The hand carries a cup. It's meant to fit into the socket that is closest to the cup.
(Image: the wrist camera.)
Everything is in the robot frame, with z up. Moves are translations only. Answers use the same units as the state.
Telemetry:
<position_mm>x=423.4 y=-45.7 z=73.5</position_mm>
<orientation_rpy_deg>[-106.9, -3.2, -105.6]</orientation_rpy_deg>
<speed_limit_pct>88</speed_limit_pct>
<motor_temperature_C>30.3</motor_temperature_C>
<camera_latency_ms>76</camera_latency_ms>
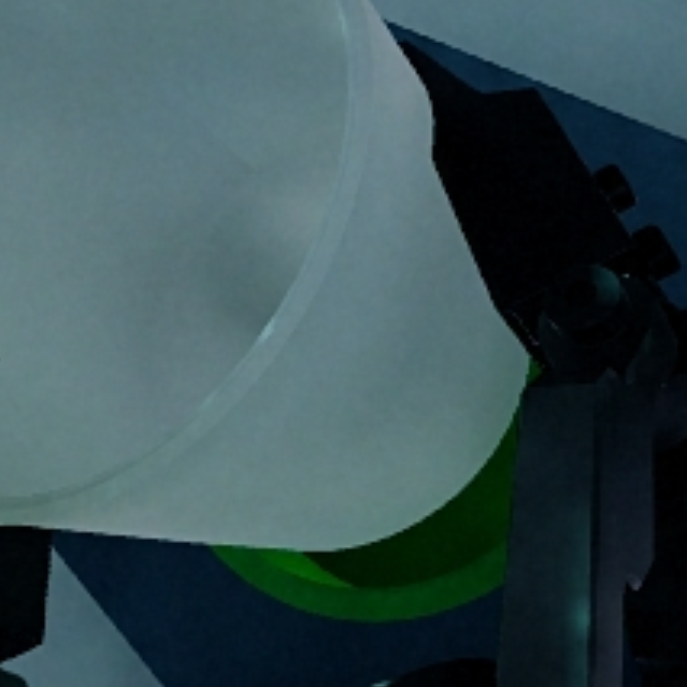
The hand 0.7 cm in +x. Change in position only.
x=7.0 y=0.0 z=0.0
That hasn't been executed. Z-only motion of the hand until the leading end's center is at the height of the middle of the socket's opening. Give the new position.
x=423.4 y=-45.7 z=71.2
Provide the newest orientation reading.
[-106.9, -3.2, -105.6]
